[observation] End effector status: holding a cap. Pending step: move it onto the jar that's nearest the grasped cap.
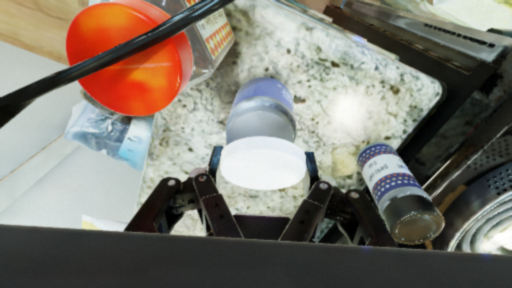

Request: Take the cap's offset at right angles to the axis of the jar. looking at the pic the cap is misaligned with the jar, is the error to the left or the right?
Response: to the right
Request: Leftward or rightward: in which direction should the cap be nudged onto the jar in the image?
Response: Leftward
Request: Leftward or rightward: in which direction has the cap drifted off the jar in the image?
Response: Rightward
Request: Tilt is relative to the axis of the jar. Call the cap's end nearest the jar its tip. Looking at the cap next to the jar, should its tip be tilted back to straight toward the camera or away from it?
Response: Its tip should be tilted back away from the camera.
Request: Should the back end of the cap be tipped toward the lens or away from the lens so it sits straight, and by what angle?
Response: Toward the lens, 25°
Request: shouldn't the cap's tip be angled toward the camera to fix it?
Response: no
